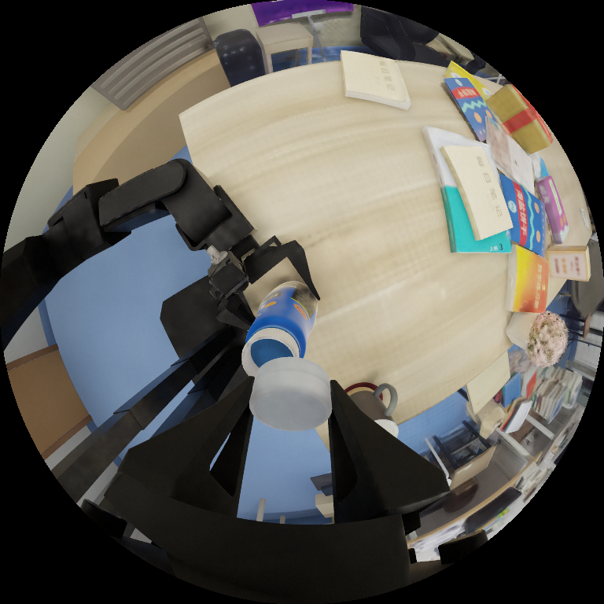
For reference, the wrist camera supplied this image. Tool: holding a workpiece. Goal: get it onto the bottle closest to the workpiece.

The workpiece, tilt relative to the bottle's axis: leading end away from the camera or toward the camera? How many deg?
toward, 17°
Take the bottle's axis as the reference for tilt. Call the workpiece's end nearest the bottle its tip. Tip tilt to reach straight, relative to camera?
17° away from the camera.
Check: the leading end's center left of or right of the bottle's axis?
right
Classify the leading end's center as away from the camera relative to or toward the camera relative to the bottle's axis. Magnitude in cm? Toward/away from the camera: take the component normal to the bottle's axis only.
away, 0.39 cm
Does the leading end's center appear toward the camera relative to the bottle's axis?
no
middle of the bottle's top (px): (269, 362)
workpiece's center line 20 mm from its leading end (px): (290, 413)
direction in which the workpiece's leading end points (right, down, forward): [0.02, -0.44, 0.90]
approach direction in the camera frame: [0.01, -0.15, 0.99]
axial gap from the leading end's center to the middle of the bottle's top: 1.16 cm
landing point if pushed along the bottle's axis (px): (293, 373)
